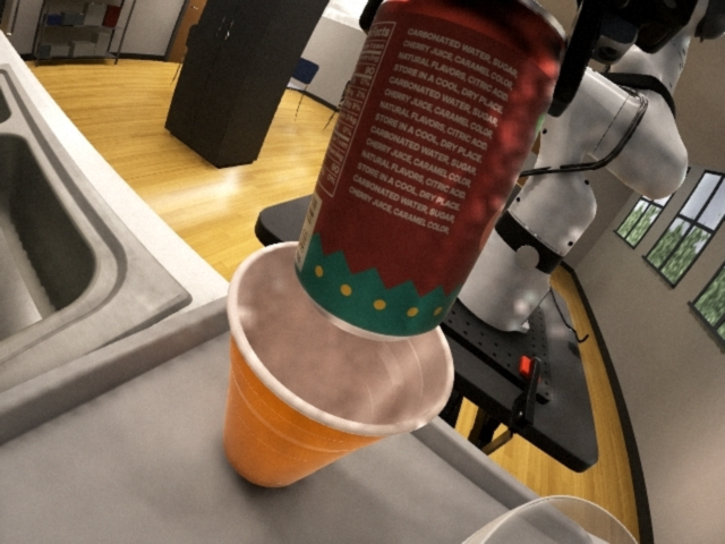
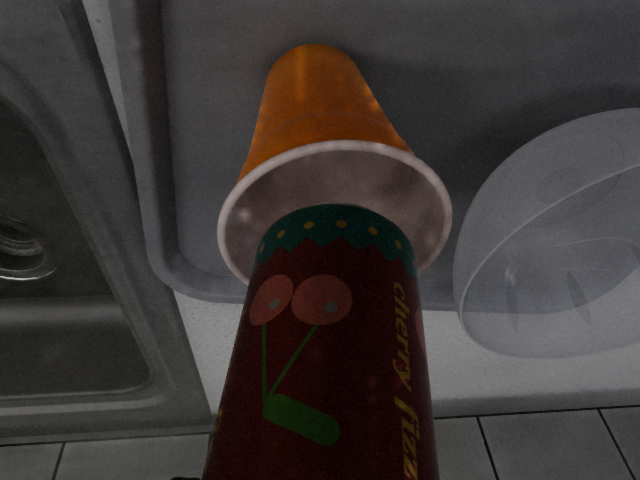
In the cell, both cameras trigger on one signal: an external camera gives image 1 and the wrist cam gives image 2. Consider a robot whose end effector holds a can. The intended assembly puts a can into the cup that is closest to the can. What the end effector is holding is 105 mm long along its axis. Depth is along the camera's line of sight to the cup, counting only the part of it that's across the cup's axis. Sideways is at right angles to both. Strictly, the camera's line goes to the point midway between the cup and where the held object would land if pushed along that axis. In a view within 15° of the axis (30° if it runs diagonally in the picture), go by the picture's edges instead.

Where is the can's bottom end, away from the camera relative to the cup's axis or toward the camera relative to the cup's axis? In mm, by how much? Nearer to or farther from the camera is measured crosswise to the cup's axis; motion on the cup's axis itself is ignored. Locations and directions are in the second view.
Toward, 4.5 mm
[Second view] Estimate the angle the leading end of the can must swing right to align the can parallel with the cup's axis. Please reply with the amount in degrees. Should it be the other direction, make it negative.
-8.8
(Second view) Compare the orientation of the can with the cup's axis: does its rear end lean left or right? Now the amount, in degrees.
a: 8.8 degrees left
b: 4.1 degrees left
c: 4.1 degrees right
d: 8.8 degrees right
a
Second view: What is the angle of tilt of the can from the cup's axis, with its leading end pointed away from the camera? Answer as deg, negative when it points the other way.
2.7
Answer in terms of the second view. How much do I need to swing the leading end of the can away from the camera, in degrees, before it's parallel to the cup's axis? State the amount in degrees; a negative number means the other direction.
-2.7
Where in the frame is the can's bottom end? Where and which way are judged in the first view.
[365, 298]
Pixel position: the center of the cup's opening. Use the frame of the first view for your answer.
[353, 318]
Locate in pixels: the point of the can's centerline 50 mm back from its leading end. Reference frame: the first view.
[418, 169]
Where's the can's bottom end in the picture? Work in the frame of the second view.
[336, 247]
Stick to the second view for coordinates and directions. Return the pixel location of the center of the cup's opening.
[336, 241]
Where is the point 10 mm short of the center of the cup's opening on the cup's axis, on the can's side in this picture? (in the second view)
[338, 260]
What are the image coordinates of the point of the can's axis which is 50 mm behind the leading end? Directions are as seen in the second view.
[328, 371]
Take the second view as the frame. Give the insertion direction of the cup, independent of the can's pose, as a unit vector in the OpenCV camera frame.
[-0.08, -0.73, 0.68]
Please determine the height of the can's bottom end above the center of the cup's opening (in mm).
7.3 mm
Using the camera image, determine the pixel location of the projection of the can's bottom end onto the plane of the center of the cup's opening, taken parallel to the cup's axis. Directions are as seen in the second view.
[334, 233]
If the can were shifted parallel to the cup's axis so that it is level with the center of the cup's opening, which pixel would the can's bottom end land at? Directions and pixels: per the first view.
[356, 311]
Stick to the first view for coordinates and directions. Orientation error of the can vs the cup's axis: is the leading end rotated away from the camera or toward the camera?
Toward
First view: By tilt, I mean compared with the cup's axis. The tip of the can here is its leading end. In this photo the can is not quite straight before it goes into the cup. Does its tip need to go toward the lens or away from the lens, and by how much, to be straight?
Away from the lens, 2.0°
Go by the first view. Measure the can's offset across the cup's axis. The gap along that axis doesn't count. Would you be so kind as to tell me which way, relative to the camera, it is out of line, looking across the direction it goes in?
Away from the camera
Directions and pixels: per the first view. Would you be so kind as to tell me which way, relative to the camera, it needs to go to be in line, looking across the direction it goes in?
Toward the camera
